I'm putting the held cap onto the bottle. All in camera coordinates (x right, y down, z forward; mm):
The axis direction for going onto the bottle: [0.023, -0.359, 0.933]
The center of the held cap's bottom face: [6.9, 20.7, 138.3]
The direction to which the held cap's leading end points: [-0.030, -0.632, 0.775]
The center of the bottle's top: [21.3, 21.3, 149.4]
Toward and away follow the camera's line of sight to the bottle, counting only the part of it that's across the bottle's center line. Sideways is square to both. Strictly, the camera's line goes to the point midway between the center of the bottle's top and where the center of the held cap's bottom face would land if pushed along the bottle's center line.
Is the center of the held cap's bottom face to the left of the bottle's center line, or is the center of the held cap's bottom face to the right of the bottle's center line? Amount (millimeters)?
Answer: left, 13 mm
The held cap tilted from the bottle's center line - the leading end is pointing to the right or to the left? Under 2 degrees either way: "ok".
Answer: ok
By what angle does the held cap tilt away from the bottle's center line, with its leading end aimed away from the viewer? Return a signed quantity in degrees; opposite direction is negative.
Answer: -18
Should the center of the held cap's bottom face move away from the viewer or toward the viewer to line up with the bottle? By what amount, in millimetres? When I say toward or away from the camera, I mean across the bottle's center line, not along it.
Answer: away, 7 mm
